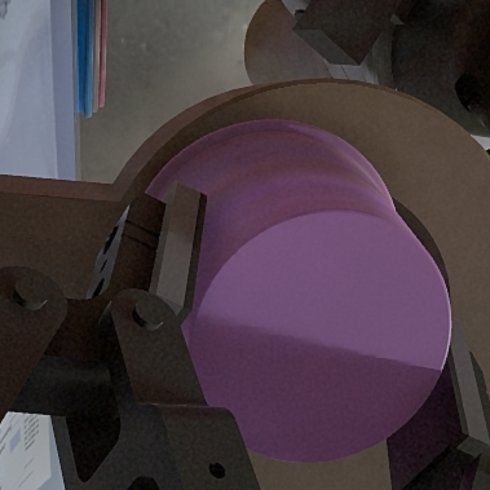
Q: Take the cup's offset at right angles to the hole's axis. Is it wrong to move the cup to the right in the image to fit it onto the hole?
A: No

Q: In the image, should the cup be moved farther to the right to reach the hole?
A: Yes

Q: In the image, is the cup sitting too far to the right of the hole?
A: No

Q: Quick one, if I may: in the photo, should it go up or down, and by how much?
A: Down, 16.7 mm

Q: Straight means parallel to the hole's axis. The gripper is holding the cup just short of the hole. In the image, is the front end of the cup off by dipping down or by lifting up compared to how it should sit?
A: up

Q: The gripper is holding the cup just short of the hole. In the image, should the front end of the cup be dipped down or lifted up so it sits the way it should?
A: down
